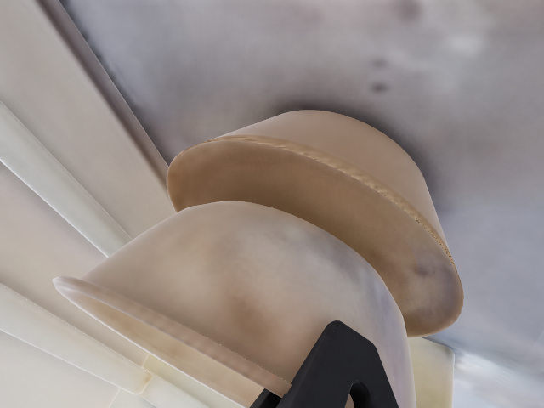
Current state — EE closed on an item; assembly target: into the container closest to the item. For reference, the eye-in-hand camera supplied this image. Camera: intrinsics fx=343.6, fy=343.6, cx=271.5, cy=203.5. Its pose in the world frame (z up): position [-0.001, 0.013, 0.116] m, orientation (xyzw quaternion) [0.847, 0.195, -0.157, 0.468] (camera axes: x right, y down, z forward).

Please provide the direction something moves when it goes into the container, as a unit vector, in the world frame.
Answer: [0.00, 0.00, -1.00]
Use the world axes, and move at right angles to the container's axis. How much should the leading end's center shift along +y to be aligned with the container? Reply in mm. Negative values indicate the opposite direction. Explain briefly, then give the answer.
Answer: Move right ≈ 1.3 mm, along [1.00, 0.05, 0.00]
Move to the far side ≈ -12.8 mm, along [0.05, -1.00, 0.00]
y: 1.3 × 0.05 + -12.8 × -1.0 = 12.9 mm
=> 12.9
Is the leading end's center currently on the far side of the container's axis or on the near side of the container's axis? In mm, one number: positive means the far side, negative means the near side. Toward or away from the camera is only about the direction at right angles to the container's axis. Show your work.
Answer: Leading end at (285, 269), container at (295, 256)
Gap along the axis ≈ 3.0 mm
Pushed straight in, it lands at (288, 264)
Its miss has a component of 11.3 px to the far side
Scale that way ≈ 0.88 px/mm
Offset = 11.3 / 0.88 = 12.8 mm
=> 12.8
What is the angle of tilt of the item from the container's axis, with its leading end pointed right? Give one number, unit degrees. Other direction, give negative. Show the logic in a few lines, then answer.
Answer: Leading end at (285, 269)
50 mm back along its center line: (235, 373)
If it were straight, that would be at (232, 371)
The difference has a component of 3.0 px right
At about 2.48 px/mm, that's 3.0 / 2.48 = 1.2 mm
Its rear end leans asin(1.2 / 50) = 1° that way, so its leading end points left
=> -1
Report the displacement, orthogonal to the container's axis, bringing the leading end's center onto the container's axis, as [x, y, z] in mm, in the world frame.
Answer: [0.6, 12.8, 0.0]
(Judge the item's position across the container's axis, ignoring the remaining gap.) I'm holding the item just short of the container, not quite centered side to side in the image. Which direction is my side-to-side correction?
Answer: Rightward.
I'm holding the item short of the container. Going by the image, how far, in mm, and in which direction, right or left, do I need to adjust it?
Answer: 1.3 mm, right
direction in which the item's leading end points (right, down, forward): [0.43, -0.74, 0.52]
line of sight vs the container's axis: 65°
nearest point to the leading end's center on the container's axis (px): (292, 261)
